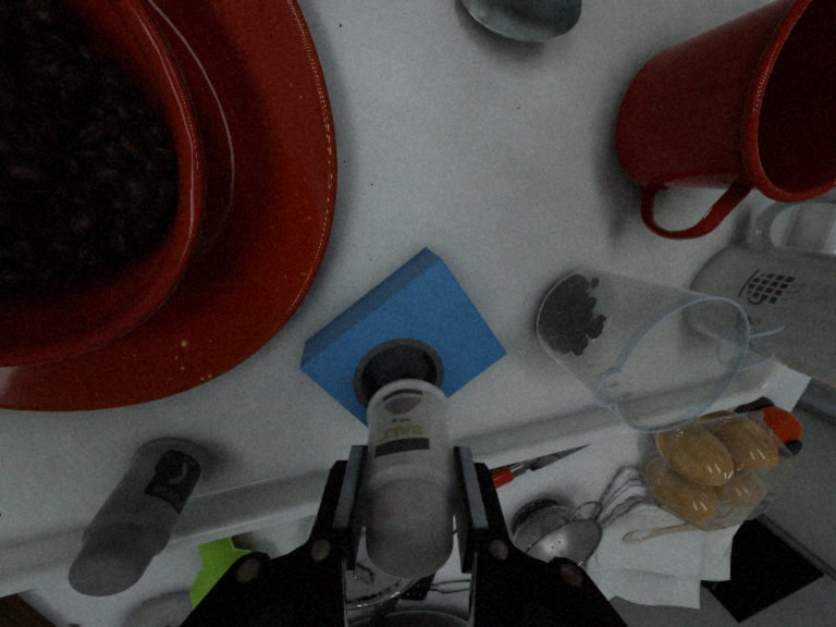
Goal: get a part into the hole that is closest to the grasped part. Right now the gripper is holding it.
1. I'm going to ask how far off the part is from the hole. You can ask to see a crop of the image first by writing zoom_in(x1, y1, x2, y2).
zoom_in(260, 330, 550, 620)
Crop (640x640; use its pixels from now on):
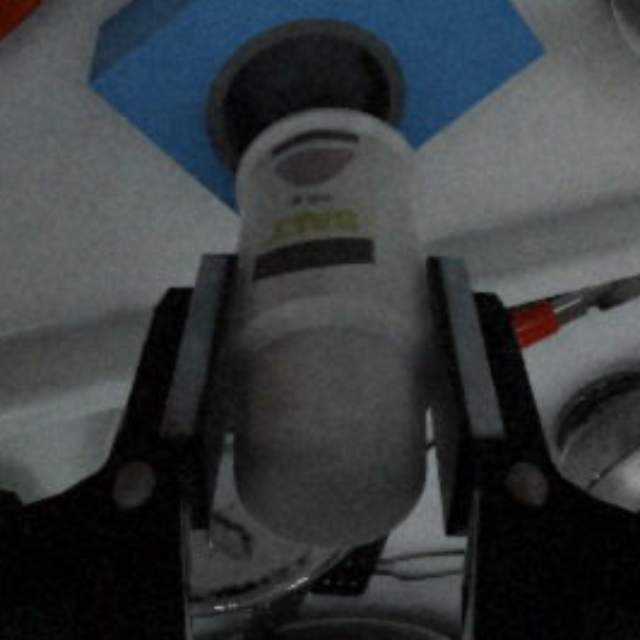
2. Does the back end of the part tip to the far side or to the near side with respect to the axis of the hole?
near side
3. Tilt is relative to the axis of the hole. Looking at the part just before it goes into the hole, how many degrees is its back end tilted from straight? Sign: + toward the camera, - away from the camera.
+3°
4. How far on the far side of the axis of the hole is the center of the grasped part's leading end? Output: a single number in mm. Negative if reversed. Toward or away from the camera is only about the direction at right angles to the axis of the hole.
4.1
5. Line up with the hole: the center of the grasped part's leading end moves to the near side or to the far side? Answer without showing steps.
near side
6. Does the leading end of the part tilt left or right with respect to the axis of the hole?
right
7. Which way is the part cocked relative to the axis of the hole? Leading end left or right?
right
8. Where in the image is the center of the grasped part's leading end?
[330, 185]
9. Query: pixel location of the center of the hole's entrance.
[308, 109]
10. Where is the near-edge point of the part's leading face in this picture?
[306, 107]
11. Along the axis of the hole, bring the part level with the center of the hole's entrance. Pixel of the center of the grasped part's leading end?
[310, 122]
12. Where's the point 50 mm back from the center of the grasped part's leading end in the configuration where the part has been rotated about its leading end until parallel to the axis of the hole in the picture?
[387, 368]
